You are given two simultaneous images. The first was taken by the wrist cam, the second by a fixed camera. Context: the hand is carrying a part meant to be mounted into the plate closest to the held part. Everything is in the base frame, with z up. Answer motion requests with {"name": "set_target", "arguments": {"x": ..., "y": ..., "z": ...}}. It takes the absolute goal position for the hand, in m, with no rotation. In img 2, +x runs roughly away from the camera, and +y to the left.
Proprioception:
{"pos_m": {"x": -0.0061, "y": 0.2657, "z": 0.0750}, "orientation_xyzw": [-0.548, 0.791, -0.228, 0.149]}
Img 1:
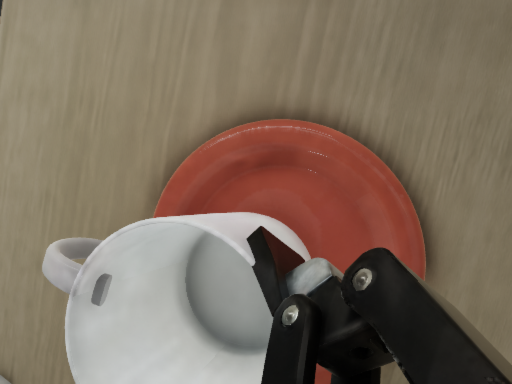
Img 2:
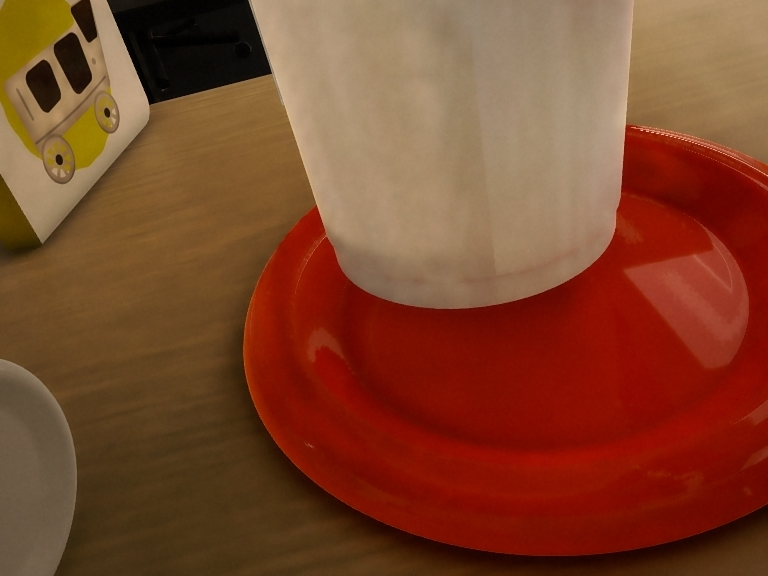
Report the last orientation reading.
[-0.548, 0.791, -0.228, 0.149]

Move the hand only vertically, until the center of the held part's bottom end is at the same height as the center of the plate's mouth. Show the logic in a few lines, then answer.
Now at {"x": -0.0061, "y": 0.2657, "z": 0.0750}
Move by {"x": 0.0000, "y": 0.0000, "z": -0.0053}
x: -0.0061 + 0.0000 = -0.0061
y: 0.2657 + 0.0000 = 0.2657
z: 0.0750 - 0.0053 = 0.0697
=> {"name": "set_target", "arguments": {"x": -0.0061, "y": 0.2657, "z": 0.0697}}

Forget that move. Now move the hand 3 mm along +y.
{"name": "set_target", "arguments": {"x": -0.0061, "y": 0.2687, "z": 0.0750}}
